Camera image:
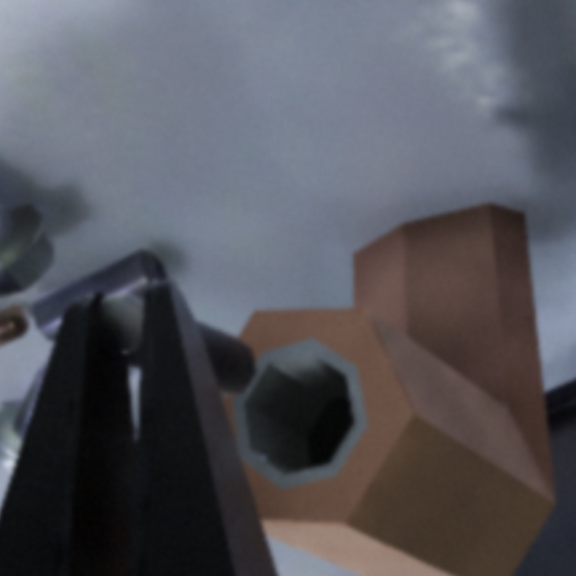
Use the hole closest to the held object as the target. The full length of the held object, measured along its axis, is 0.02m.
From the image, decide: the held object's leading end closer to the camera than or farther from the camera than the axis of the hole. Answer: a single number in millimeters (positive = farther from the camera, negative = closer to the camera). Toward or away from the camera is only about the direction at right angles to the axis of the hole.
5

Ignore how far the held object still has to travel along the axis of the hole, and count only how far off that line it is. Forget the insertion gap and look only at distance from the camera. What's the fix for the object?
Move it toward the camera.

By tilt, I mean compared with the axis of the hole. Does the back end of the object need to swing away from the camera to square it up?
Yes

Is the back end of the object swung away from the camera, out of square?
No

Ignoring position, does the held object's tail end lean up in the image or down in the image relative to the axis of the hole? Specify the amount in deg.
Down, 3.8°

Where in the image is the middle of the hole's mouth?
[298, 412]

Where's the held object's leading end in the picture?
[229, 367]

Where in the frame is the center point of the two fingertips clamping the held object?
[135, 276]

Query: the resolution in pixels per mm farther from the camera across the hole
11.2

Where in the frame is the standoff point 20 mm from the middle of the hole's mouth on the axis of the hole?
[177, 344]

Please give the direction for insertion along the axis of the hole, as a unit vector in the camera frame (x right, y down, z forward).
[0.49, 0.41, 0.77]

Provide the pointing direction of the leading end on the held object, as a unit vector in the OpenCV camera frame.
[0.43, 0.31, 0.85]

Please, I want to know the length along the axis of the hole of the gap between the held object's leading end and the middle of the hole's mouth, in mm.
5 mm

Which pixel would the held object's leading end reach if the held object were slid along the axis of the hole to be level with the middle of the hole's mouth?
[257, 383]

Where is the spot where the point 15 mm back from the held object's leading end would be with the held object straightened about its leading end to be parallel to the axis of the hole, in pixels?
[134, 313]
